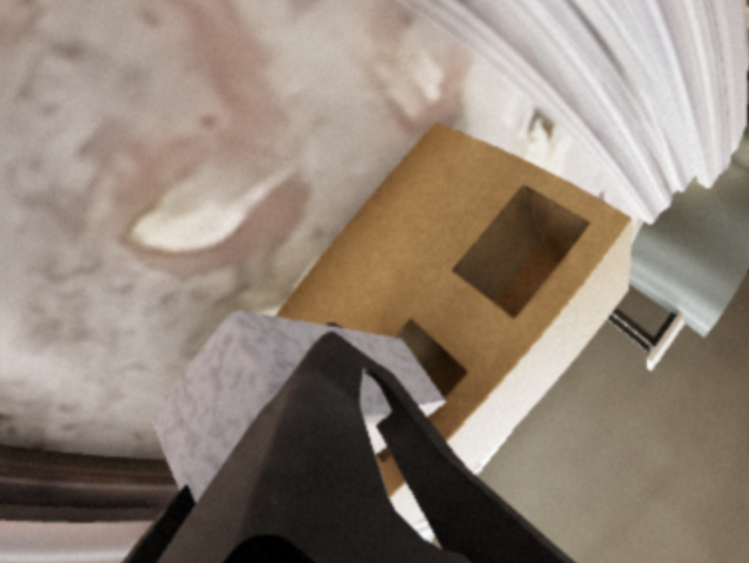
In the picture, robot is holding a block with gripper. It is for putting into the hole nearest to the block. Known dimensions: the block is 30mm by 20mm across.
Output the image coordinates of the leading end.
[383, 403]
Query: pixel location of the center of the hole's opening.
[397, 389]
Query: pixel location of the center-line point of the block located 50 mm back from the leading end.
[243, 419]
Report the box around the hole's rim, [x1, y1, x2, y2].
[336, 317, 468, 463]
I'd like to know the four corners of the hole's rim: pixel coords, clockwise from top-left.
[410, 317], [468, 371], [383, 463], [336, 404]
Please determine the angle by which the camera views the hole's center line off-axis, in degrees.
30°
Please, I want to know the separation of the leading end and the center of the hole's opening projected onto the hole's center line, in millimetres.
5.2 mm
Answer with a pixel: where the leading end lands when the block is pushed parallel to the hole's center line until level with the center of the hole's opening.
[392, 405]
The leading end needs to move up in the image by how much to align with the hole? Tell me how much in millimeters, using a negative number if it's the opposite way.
+4.6
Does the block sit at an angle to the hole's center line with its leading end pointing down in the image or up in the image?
Up
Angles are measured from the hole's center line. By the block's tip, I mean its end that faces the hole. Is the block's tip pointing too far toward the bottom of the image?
No
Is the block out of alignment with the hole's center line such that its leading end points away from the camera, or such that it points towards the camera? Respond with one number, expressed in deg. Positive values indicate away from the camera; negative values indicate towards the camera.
+6
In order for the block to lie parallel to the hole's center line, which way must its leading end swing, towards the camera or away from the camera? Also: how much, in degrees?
Towards, 6°
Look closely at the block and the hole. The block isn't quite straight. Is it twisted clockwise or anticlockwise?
clockwise
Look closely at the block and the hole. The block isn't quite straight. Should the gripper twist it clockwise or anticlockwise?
anticlockwise
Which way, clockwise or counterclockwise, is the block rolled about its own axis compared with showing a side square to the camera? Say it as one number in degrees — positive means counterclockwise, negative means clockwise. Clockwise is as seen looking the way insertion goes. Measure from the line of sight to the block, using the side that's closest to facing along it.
+28
